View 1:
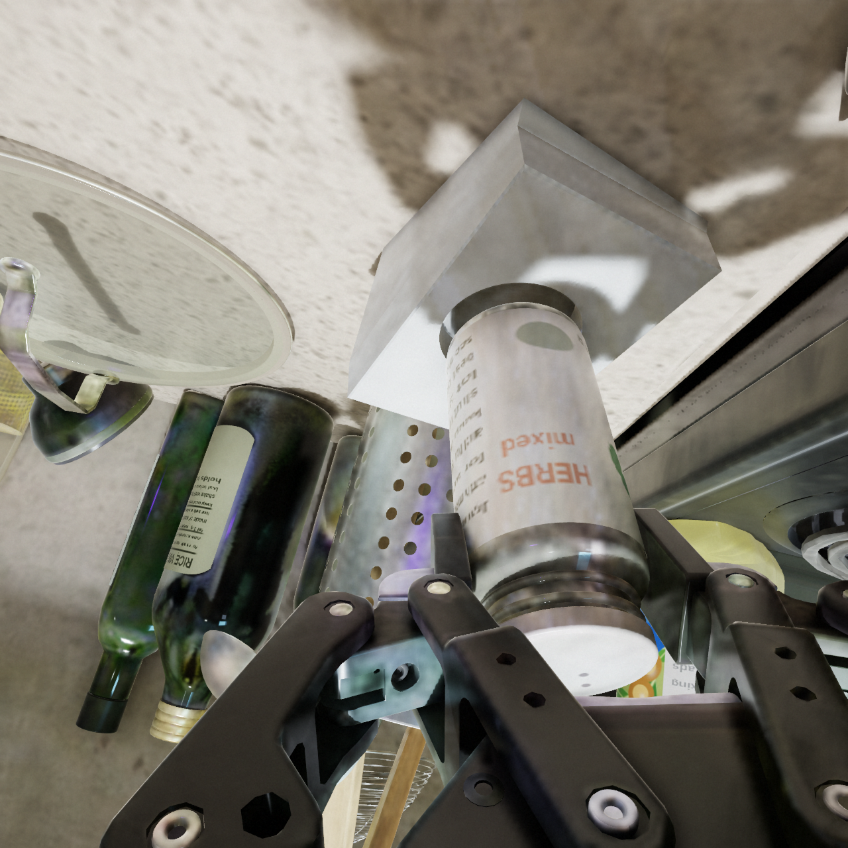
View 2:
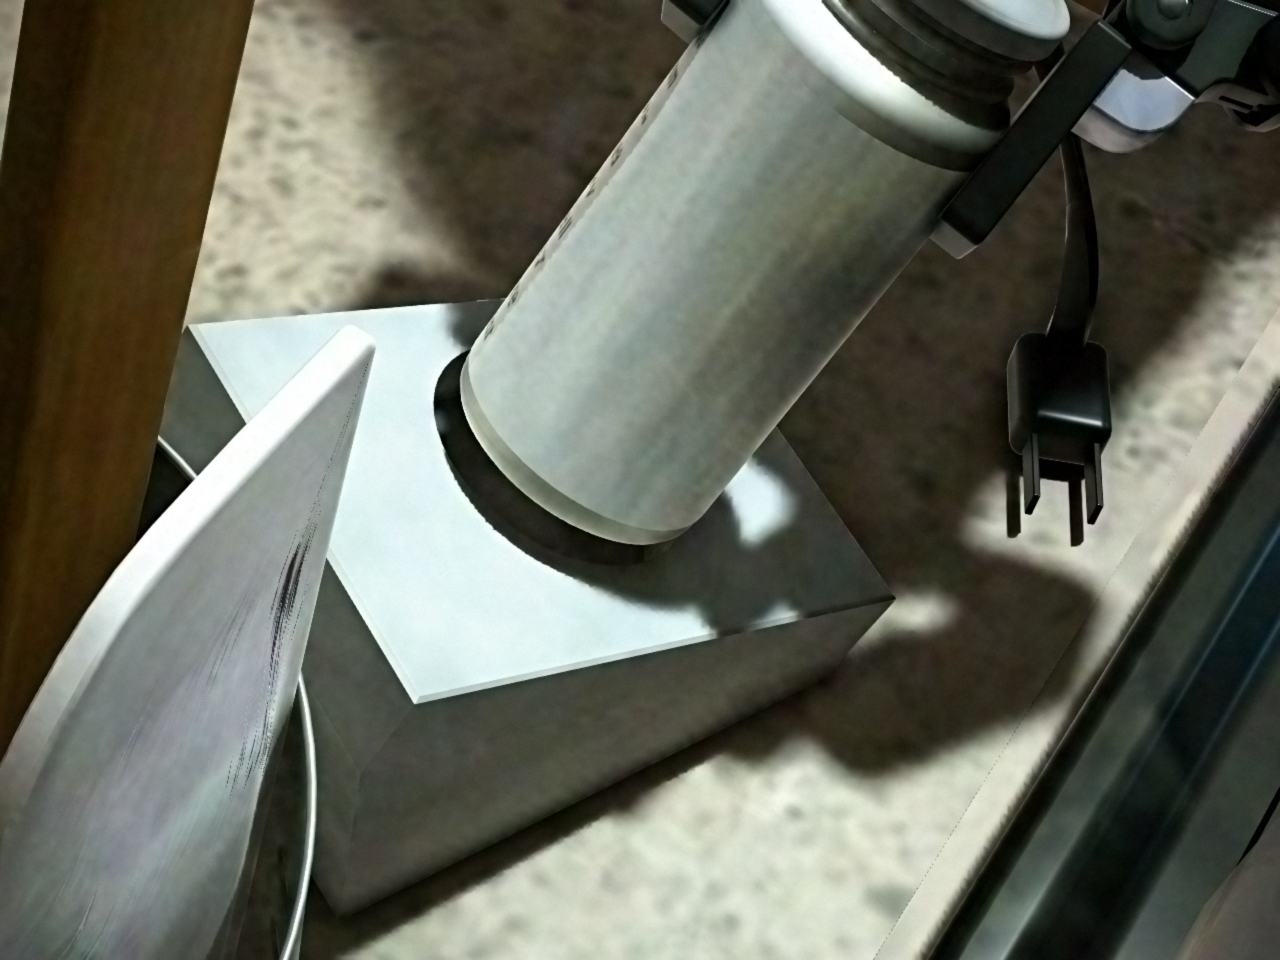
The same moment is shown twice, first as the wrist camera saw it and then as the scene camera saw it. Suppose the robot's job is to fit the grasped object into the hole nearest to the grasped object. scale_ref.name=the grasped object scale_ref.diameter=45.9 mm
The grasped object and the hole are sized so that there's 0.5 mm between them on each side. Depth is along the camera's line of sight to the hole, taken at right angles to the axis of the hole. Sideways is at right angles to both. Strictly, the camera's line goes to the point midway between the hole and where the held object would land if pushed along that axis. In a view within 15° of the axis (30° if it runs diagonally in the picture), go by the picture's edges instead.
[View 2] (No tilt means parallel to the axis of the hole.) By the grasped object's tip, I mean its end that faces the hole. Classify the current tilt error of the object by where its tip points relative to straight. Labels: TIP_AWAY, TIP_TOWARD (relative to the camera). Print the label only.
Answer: TIP_TOWARD
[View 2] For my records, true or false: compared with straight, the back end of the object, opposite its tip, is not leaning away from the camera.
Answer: False
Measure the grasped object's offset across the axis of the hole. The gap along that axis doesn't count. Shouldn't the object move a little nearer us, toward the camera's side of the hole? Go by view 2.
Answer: No
